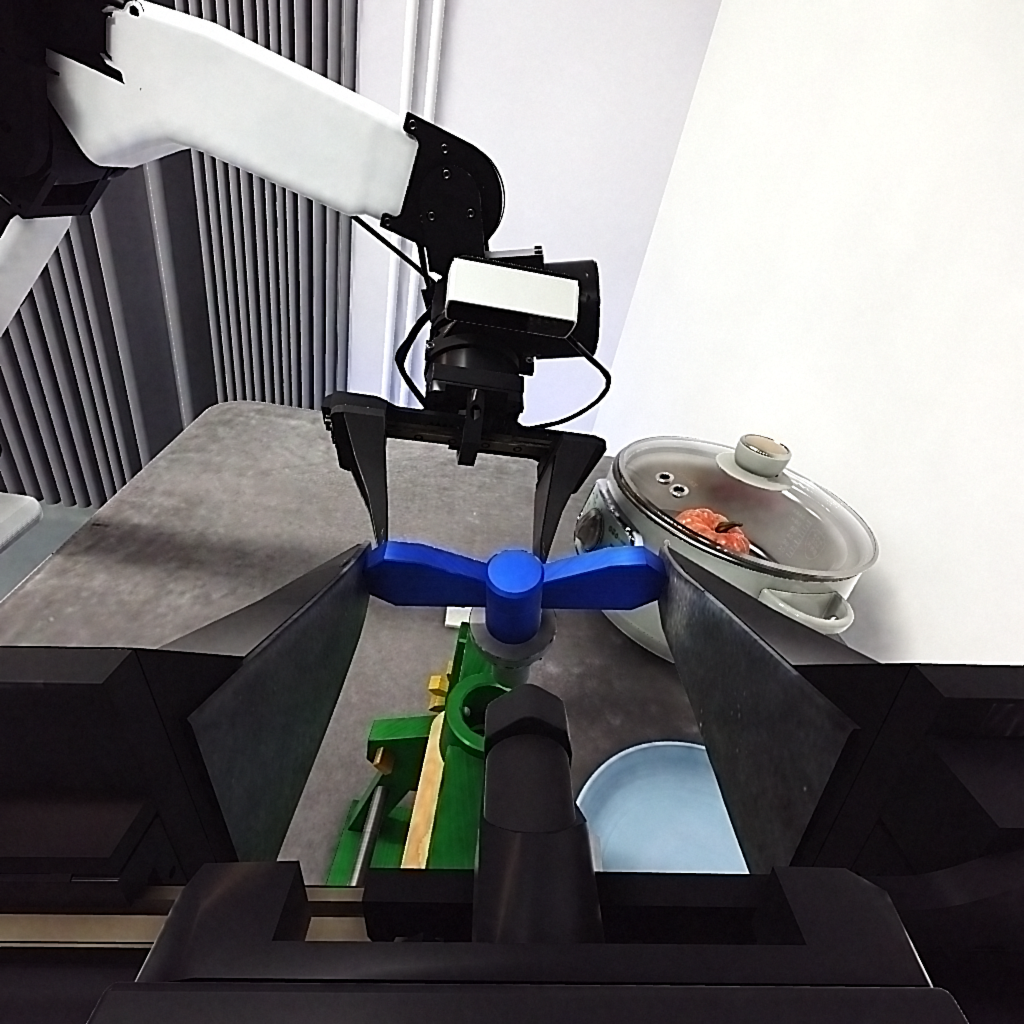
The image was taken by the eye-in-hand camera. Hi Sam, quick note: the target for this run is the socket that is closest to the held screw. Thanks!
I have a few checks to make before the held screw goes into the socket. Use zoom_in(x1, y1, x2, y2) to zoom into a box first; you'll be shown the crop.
zoom_in(410, 490, 680, 760)
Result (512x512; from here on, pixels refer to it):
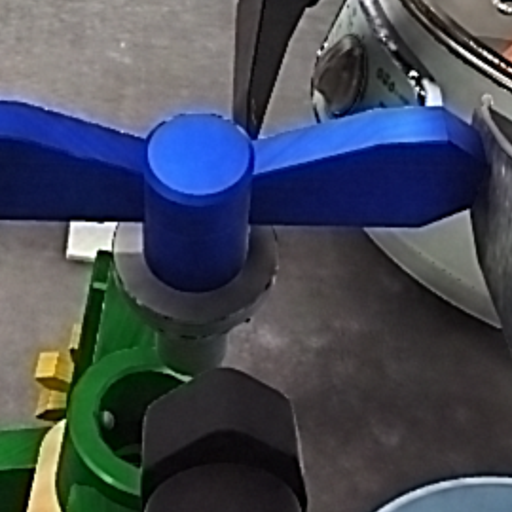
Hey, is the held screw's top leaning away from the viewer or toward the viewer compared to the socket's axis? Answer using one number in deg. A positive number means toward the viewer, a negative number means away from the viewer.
16
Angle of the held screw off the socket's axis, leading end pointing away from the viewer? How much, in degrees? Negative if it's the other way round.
16
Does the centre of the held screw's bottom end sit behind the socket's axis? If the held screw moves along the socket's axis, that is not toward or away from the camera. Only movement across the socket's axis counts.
yes
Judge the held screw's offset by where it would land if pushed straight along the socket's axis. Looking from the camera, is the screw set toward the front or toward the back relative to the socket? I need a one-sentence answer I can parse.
It is set toward the back.
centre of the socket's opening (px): (155, 415)
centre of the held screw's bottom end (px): (191, 346)
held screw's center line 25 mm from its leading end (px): (194, 266)
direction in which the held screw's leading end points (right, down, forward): [-0.02, 0.69, 0.72]
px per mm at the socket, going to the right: 5.9
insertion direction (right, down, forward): [-0.19, 0.83, 0.53]
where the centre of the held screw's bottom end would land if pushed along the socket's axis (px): (174, 404)
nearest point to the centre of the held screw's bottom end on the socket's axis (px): (171, 356)
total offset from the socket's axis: 4.3 mm
